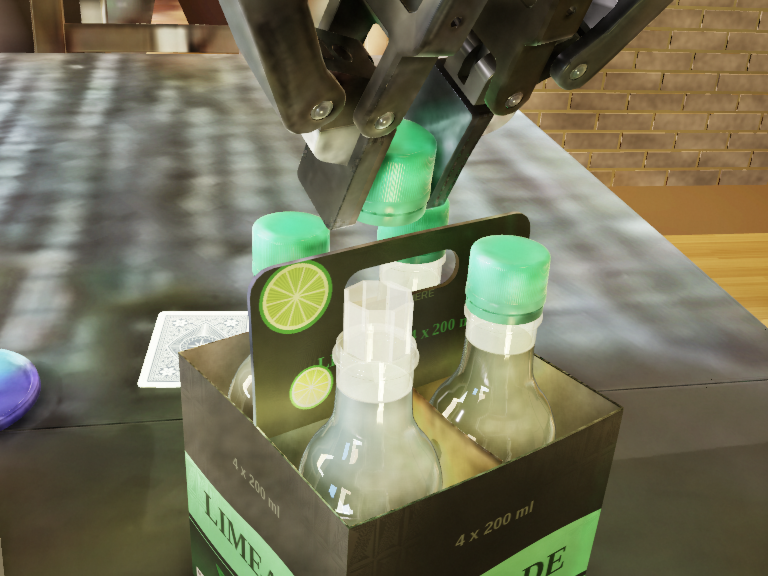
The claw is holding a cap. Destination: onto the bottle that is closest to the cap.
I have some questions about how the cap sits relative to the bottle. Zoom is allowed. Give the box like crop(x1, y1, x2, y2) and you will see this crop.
crop(240, 110, 470, 340)
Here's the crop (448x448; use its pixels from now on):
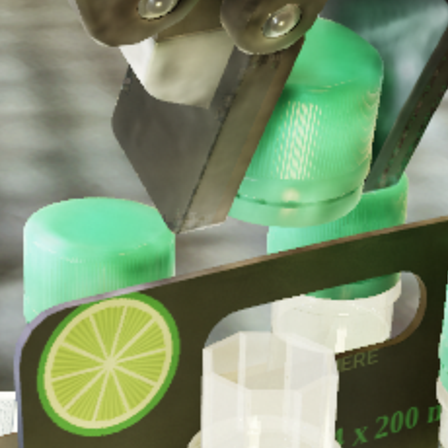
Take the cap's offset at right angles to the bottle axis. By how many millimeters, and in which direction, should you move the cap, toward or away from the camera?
2 mm toward the camera
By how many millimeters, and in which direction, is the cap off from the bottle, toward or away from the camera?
2 mm away from the camera
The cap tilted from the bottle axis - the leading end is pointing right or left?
Left
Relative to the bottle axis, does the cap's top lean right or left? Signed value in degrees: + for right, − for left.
4.8
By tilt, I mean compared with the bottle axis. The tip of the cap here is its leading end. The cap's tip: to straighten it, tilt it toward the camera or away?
Toward, by 7.8°.
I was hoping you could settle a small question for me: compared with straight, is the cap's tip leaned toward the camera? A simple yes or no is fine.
No
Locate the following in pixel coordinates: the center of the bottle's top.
(269,362)
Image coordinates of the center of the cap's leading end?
(272,181)
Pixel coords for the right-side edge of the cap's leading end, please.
(361,191)
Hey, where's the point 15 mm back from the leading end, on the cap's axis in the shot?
(286,85)
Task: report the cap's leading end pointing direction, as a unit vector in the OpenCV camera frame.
[-0.13, 0.81, 0.57]
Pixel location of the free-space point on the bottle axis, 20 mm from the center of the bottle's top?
(275,238)
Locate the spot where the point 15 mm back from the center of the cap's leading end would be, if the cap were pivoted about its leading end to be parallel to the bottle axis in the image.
(277,78)
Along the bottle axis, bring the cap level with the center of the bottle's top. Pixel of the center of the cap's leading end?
(264,355)
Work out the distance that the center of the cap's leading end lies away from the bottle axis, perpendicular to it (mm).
2 mm
